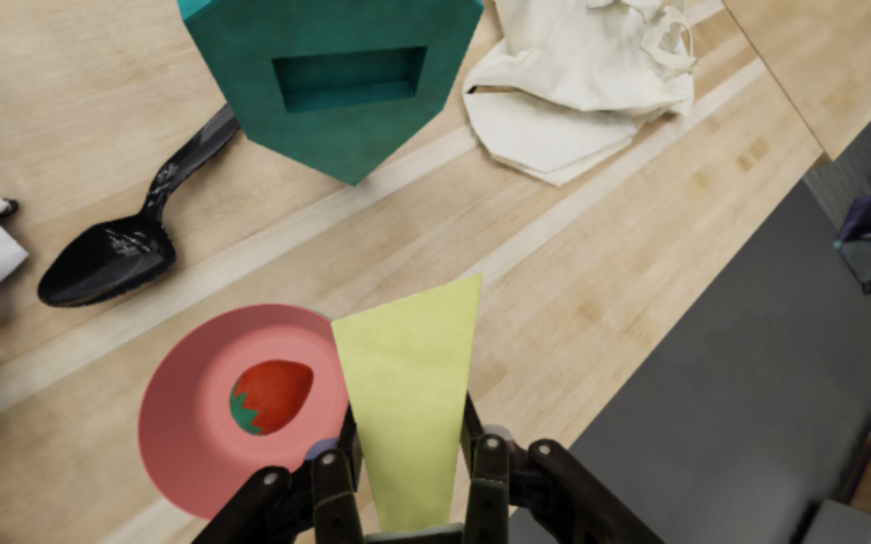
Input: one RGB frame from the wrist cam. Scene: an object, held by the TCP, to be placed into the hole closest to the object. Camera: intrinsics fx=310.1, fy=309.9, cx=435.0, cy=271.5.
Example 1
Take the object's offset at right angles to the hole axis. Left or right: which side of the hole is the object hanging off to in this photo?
left
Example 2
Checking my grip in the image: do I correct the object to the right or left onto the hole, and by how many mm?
Right, 11 mm
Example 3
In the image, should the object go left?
No
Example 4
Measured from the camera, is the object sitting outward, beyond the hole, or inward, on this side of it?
Outward
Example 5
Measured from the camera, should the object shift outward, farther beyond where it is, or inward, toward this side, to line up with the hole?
Inward
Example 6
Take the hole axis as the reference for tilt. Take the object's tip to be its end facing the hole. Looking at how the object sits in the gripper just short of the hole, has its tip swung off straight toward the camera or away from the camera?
Its tip has swung 3° away from the camera.
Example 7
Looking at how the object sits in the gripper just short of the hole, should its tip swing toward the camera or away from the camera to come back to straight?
Its tip should swing 3° toward the camera.
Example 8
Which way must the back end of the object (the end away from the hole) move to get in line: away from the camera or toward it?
Away from the camera
